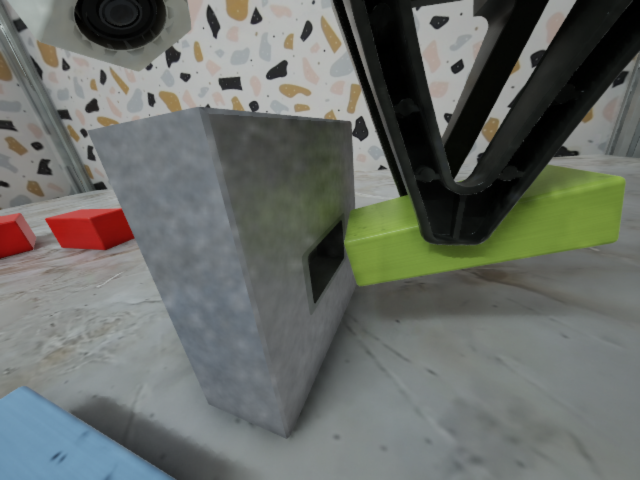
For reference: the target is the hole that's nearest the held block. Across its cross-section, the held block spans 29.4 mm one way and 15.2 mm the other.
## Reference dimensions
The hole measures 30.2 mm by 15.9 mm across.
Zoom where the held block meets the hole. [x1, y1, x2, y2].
[250, 70, 640, 460]
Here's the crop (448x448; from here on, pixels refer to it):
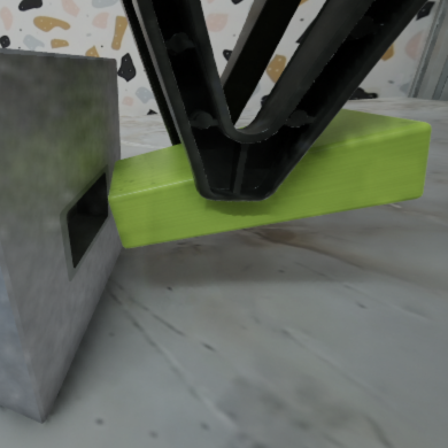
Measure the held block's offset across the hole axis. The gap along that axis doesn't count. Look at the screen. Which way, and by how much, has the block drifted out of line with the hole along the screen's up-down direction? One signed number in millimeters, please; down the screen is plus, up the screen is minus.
-4.8 mm
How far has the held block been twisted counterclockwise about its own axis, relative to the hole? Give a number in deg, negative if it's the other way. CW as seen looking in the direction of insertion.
2
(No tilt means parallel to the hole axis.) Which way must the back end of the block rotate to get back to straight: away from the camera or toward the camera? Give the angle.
Toward the camera, 5°
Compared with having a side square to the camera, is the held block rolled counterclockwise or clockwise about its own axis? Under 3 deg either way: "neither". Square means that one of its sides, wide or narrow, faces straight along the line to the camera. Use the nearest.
Counterclockwise
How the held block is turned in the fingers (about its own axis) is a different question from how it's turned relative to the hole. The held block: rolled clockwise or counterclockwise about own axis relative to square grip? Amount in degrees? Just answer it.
Counterclockwise, 1 deg
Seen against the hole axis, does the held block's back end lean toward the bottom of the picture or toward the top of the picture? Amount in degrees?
Up, 17 deg
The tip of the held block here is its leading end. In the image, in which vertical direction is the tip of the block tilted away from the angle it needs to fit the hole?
Down
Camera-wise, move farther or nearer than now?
Nearer
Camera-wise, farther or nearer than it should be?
Farther
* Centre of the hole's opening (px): [91, 214]
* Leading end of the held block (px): [117, 199]
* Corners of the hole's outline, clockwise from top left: [105, 170], [108, 215], [73, 270], [66, 213]
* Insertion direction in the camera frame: [-0.92, -0.06, 0.38]
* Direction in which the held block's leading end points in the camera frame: [-0.93, 0.22, 0.28]
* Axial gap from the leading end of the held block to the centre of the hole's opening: 6.5 mm
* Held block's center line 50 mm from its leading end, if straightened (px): [343, 215]
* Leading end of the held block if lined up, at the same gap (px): [113, 216]
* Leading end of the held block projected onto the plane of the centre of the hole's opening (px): [96, 198]
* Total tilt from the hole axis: 18 deg
